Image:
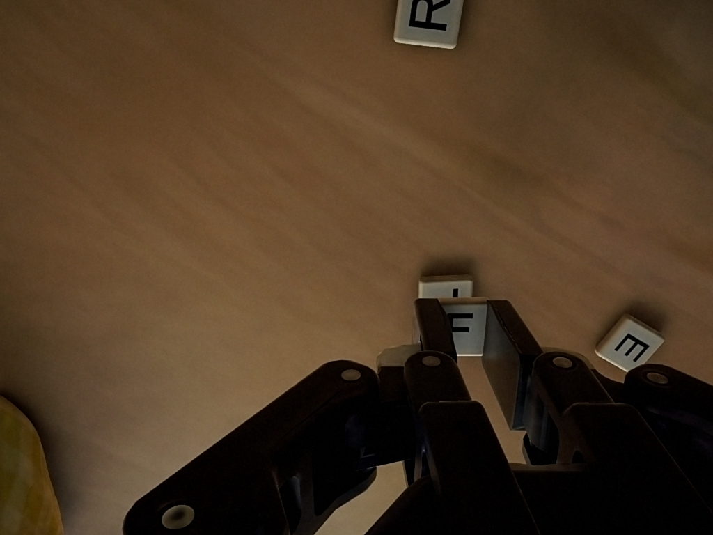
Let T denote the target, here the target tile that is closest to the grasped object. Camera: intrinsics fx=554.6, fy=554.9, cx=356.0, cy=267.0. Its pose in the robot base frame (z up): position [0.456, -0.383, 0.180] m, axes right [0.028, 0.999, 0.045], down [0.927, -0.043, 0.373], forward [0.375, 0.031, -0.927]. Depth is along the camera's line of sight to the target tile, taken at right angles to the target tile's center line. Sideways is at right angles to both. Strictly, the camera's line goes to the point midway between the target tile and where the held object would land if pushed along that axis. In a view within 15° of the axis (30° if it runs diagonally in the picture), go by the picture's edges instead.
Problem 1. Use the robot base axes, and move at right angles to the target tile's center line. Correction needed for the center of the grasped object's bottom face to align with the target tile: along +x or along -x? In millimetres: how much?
+x, 4.2 mm
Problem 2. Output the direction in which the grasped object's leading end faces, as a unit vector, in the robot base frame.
[0.03, 0.04, -1.00]
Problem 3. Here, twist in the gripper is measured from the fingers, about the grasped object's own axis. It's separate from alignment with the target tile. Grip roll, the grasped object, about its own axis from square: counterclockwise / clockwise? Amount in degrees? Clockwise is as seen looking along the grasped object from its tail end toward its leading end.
counterclockwise, 1 deg
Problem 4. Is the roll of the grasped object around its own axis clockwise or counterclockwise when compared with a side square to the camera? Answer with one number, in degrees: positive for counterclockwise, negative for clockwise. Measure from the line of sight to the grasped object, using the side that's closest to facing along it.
-22
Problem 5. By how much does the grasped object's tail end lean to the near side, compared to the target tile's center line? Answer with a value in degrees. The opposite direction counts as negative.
3
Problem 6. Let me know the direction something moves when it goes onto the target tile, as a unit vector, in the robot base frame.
[0.00, 0.00, -1.00]
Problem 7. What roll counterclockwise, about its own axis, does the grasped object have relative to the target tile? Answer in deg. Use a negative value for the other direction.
-1
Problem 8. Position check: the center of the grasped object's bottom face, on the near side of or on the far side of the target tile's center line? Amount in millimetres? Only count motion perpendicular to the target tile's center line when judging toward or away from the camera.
near side, 4.4 mm
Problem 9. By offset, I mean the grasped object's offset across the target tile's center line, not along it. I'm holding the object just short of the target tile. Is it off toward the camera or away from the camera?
It's off toward the camera.
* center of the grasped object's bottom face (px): (457, 324)
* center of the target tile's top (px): (446, 303)
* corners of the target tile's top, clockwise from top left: (420, 280), (474, 277), (471, 326), (419, 328)
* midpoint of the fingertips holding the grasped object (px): (458, 328)
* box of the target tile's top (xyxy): [419, 277, 474, 328]
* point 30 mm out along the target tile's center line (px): (465, 346)
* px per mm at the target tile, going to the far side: 2.5
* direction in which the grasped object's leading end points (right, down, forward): [0.00, -0.35, 0.94]
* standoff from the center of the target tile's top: 23.4 mm
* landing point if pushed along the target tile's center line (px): (443, 292)
